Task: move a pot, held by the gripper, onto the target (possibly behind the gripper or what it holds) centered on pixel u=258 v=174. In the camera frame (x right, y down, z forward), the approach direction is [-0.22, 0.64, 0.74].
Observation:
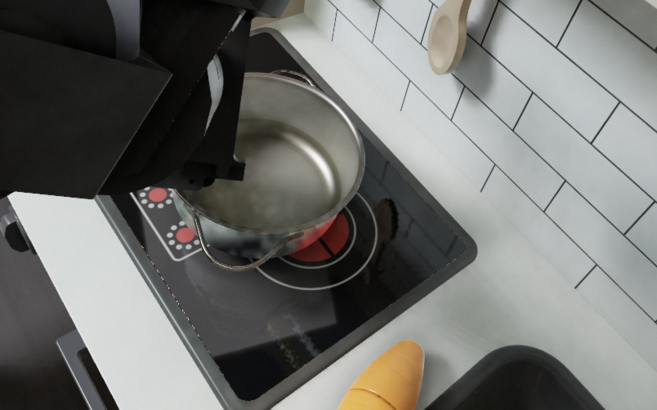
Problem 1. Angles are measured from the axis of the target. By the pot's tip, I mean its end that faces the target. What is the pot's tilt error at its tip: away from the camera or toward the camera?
The tip is off by 3.0° away from the camera.
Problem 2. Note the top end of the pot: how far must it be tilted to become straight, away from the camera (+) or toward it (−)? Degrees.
3.0°
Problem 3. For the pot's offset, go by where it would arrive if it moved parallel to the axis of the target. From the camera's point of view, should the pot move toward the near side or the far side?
Toward the far side.
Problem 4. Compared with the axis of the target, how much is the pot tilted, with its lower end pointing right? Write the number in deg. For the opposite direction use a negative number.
-4.8
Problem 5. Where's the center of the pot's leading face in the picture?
[259, 191]
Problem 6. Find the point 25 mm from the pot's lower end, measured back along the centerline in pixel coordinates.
[263, 170]
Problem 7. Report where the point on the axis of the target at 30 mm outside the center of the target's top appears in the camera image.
[259, 147]
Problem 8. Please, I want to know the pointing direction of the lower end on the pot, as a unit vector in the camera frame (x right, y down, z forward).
[-0.31, 0.59, 0.75]
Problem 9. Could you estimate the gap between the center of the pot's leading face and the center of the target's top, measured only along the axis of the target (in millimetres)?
10
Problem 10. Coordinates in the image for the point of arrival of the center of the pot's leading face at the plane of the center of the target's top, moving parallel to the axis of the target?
[258, 199]
